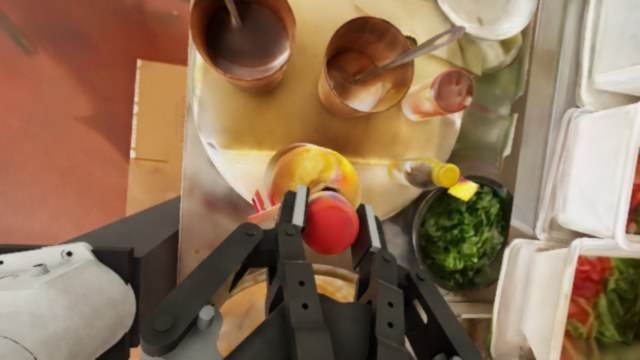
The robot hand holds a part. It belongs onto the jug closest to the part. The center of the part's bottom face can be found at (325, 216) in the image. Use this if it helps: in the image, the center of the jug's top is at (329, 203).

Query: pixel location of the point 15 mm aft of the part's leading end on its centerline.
(328, 224)
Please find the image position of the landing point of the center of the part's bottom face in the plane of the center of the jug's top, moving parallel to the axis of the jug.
(316, 207)
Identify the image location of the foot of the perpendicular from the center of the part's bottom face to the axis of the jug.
(339, 212)
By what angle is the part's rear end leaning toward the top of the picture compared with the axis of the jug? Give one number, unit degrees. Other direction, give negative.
-7
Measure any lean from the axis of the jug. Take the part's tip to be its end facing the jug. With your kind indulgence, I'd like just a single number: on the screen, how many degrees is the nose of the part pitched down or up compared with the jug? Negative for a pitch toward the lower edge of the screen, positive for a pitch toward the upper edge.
+7°
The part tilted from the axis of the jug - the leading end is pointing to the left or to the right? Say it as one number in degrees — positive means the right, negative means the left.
2
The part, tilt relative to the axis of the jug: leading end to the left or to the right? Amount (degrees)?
2° right
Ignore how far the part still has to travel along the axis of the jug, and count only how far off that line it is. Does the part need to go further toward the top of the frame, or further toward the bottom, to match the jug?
Further toward the top
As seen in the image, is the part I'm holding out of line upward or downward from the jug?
downward
